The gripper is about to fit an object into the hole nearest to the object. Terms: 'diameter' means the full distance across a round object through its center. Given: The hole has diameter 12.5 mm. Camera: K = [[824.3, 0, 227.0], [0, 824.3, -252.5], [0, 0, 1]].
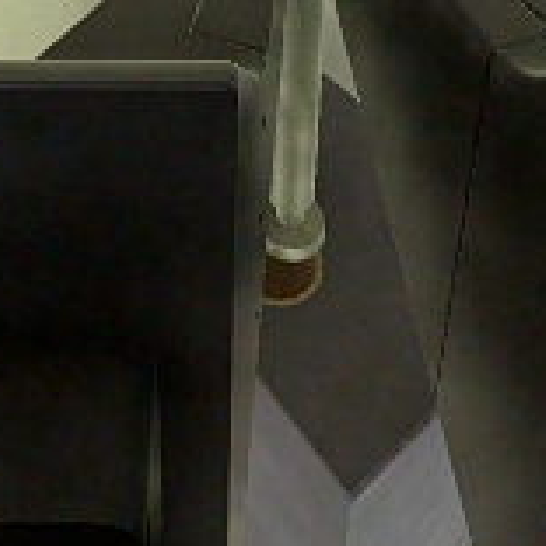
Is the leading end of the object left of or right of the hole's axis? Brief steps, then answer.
Leading end at (289, 237), hole at (277, 261)
Gap along the axis ≈ 8.1 mm
Pushed straight in, it lands at (286, 277)
Its miss has a component of 10.4 px right
Scale that way ≈ 6.49 px/mm
Offset = 10.4 / 6.49 = 1.6 mm
So: Right
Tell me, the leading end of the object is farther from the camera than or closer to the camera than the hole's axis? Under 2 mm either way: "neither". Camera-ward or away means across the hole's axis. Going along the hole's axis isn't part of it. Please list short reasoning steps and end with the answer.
Leading end at (289, 237), hole at (277, 261)
Gap along the axis ≈ 8.1 mm
Pushed straight in, it lands at (286, 277)
Its miss has a component of 14.5 px closer to the camera
Scale that way ≈ 5.9 px/mm
Offset = 14.5 / 5.9 = 2.5 mm
So: Closer
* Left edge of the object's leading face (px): (255, 233)
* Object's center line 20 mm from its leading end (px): (294, 132)
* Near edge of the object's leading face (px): (287, 268)
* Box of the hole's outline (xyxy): [237, 226, 317, 300]
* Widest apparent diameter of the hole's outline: 81 px
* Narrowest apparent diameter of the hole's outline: 72 px
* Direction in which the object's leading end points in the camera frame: [-0.01, 0.95, 0.32]
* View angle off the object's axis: 41°
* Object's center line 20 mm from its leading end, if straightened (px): (295, 132)
